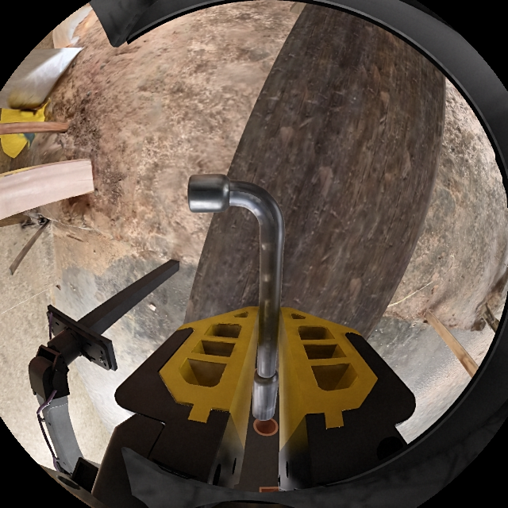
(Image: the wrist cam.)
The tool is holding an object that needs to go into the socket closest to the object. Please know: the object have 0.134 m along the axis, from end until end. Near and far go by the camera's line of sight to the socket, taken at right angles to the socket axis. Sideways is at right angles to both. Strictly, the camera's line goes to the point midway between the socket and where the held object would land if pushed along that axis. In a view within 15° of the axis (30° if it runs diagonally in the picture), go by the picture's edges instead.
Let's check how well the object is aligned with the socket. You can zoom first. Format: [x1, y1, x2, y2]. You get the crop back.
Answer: [190, 360, 330, 500]
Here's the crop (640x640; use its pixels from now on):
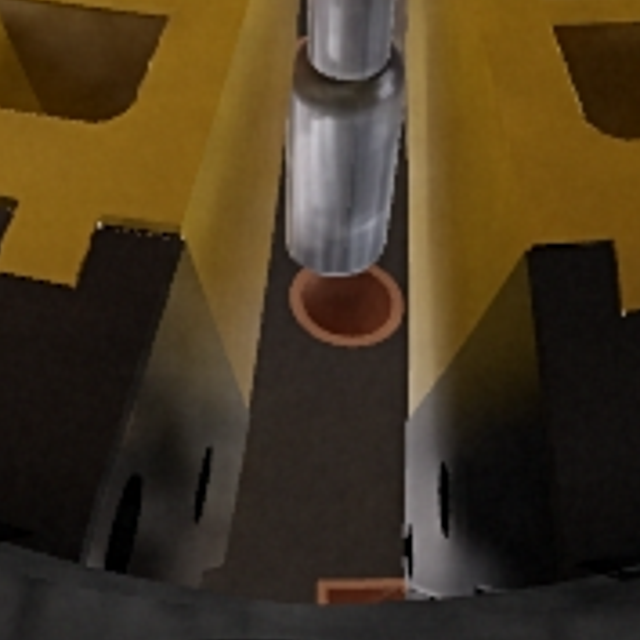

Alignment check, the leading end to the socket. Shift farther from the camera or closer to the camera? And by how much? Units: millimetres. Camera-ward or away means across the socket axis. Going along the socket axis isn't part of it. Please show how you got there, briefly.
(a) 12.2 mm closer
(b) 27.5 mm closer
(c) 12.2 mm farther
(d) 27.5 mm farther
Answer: Leading end at (335, 241), socket at (347, 300)
Gap along the axis ≈ 33.7 mm
Pushed straight in, it lands at (286, 337)
Its miss has a component of 58.7 px closer to the camera
Scale that way ≈ 4.8 px/mm
Offset = 58.7 / 4.8 = 12.2 mm
Final answer: c

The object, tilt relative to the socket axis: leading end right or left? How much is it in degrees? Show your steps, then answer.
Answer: Leading end at (335, 241)
30 mm back along its center line: (340, 107)
If it were straight, that would be at (394, 116)
The difference has a component of 52.3 px left
At about 8.22 px/mm, that's 52.3 / 8.22 = 6.4 mm
Its tail end leans asin(6.4 / 30) = 12° that way, so its leading end points right
Final answer: right, 12 deg

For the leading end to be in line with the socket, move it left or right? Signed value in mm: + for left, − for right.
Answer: -6.0
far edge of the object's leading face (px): (353, 206)
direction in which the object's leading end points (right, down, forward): [0.01, 0.98, 0.20]
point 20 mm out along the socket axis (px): (378, 245)
